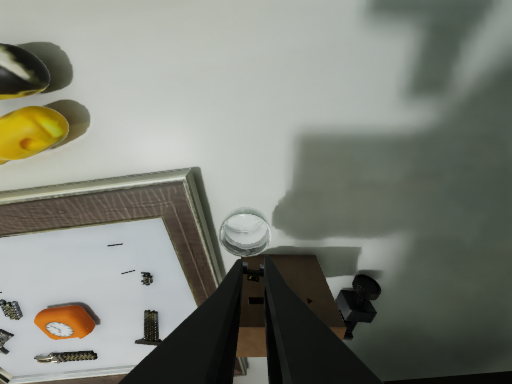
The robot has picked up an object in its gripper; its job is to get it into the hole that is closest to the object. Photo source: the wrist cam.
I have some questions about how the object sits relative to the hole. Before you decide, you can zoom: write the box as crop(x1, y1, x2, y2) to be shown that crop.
crop(210, 240, 310, 340)
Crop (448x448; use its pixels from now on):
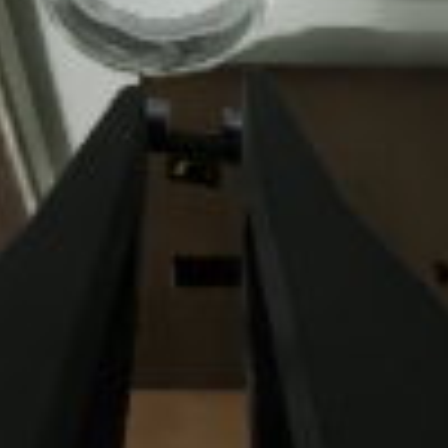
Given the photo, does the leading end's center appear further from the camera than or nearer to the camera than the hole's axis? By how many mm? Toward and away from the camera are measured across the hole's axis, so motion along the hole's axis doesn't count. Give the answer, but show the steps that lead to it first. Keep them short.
Leading end at [194, 181], hole at [226, 272]
Gap along the axis ≈ 19.6 mm
Pushed straight in, it lands at [192, 282]
Its miss has a component of 12.1 px nearer to the camera
Scale that way ≈ 6.65 px/mm
Offset = 12.1 / 6.65 = 1.8 mm
Answer: 1.8 mm nearer
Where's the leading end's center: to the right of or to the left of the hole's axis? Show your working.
Leading end at [194, 181], hole at [226, 272]
Gap along the axis ≈ 19.6 mm
Pushed straight in, it lands at [192, 282]
Its miss has a component of 34.1 px to the left
Scale that way ≈ 7.08 px/mm
Offset = 34.1 / 7.08 = 4.8 mm
Answer: left
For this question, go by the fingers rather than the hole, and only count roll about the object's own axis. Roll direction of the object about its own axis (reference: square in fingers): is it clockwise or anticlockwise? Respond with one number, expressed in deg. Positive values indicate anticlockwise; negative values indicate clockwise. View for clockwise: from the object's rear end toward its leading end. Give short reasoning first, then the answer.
Across its leading end, its midline runs from [168, 177] to [220, 185]
Square in the fingers, that would run from [167, 181] to [220, 182]
So it's rolled about 9° clockwise
Answer: -9
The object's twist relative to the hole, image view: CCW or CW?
CW
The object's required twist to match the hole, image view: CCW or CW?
CCW
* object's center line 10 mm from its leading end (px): [194, 123]
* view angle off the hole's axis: 36 deg
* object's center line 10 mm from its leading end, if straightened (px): [195, 124]
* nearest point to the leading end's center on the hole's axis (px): [231, 171]
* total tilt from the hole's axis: 1 deg
